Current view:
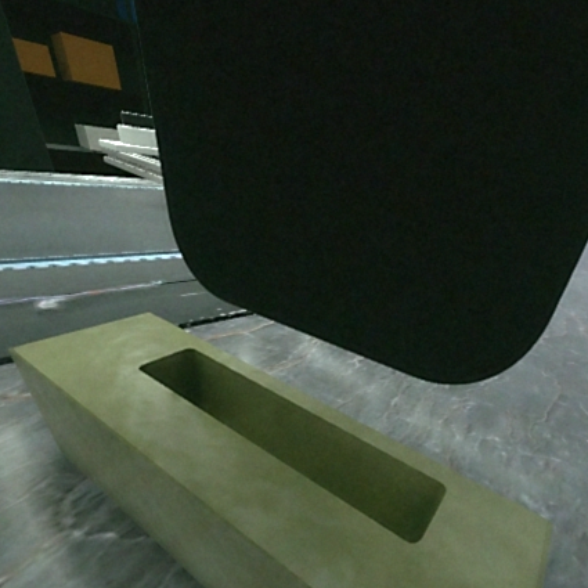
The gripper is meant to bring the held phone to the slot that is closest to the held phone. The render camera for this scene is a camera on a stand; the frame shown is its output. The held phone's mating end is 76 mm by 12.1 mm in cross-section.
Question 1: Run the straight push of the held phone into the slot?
Not yet. Shift the held phone 10.2 mm left and 3.8 mm closer to the camera. Then push it straight in.
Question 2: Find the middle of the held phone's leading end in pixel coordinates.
(323, 329)
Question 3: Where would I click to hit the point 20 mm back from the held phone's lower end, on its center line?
(332, 222)
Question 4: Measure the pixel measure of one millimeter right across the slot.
4.5
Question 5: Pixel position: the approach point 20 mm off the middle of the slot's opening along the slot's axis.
(271, 341)
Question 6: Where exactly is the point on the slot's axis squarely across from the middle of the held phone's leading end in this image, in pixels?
(271, 334)
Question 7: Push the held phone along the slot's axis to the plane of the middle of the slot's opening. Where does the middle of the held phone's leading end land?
(317, 410)
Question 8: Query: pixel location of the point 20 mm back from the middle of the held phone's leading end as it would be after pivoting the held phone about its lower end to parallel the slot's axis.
(332, 222)
